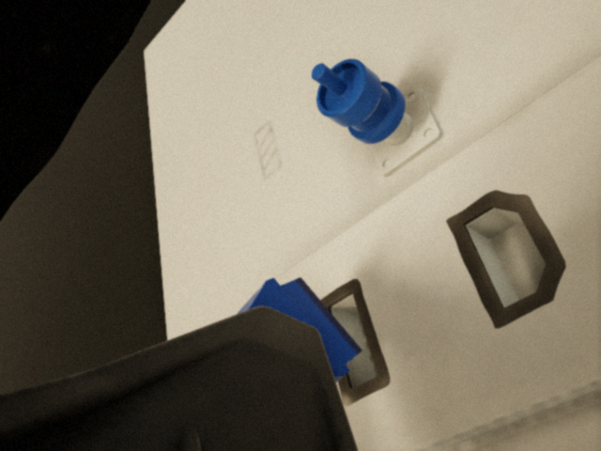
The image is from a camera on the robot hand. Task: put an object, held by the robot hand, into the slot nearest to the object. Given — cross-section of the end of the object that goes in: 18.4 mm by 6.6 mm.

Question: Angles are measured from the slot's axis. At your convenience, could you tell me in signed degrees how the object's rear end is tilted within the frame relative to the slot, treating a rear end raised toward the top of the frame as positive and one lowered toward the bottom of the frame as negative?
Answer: -23°
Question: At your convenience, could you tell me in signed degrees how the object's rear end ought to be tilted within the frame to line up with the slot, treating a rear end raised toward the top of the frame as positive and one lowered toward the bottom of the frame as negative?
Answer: +23°
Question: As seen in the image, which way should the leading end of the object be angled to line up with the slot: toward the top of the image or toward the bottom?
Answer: bottom
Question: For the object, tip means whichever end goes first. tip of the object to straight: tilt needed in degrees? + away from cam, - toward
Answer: -16°
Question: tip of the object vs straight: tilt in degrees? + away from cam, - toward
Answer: +16°
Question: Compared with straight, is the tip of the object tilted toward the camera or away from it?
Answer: The tip is tilted 16° away from the camera.
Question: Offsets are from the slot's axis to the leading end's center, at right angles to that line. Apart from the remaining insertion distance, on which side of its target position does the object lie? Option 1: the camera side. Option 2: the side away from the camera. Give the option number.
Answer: 1
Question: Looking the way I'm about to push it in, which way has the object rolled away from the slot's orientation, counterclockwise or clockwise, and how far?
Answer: Counterclockwise, 11°.
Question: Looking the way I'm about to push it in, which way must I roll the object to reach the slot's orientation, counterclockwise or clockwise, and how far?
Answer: Clockwise, 11°.
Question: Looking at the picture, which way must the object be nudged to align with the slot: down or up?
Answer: Down
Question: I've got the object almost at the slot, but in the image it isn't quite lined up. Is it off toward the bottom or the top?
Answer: top
